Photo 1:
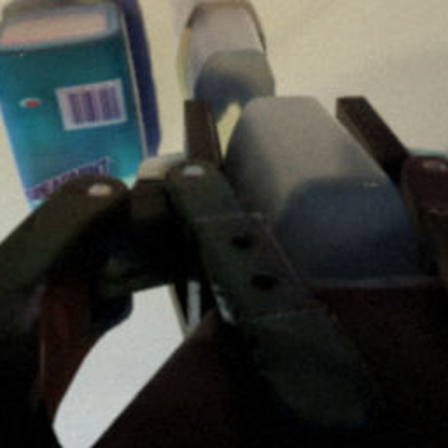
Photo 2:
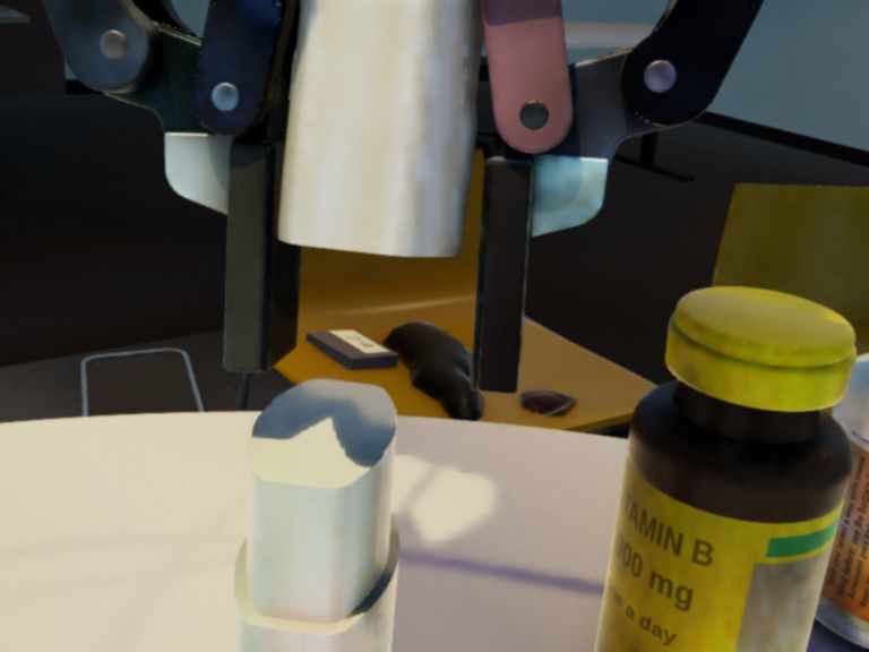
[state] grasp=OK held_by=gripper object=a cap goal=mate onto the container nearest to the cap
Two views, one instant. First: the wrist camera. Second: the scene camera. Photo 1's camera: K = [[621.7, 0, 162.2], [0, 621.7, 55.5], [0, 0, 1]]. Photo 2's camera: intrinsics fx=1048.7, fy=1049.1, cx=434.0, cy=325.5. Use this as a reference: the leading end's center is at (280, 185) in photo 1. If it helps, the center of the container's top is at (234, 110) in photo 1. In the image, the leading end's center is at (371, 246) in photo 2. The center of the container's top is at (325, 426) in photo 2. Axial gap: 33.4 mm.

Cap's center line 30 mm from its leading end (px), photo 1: (316, 256)
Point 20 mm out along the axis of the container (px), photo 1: (245, 155)
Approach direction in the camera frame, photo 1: [-0.05, -0.50, 0.86]
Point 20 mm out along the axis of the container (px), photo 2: (330, 320)
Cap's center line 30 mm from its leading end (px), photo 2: (390, 60)
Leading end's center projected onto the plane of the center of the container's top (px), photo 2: (362, 427)
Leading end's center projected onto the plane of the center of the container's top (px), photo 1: (255, 106)
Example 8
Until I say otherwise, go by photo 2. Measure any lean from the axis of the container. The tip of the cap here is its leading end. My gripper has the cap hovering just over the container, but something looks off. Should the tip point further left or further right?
Further right.
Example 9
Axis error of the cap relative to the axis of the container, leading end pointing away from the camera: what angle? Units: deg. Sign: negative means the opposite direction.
-15
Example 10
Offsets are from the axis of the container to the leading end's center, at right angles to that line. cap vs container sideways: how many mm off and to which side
6 mm, right
